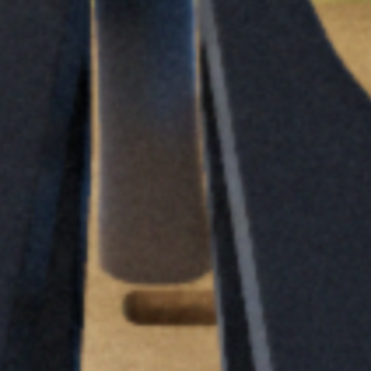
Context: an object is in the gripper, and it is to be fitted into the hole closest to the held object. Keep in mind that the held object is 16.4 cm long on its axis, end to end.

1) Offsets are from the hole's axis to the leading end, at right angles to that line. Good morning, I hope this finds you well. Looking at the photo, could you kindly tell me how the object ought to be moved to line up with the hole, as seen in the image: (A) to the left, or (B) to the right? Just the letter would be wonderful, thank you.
B
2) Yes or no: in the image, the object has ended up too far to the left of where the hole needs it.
Yes
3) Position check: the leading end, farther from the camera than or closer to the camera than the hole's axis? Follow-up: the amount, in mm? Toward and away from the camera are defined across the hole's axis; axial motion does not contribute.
Farther, 0.2 mm
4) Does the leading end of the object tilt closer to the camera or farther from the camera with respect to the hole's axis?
Farther
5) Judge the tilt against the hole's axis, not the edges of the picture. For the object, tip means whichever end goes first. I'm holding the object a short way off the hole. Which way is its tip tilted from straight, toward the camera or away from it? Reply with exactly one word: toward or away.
away
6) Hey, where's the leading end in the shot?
(157, 269)
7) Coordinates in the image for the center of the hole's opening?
(182, 307)
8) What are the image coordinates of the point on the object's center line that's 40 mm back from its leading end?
(150, 81)
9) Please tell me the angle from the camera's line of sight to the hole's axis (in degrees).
28°
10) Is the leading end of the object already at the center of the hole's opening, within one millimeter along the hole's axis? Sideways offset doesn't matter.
No
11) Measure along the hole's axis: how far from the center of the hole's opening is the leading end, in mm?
8.6 mm
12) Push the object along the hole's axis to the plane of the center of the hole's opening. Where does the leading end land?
(158, 306)
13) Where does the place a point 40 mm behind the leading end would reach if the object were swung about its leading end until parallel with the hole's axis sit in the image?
(149, 66)
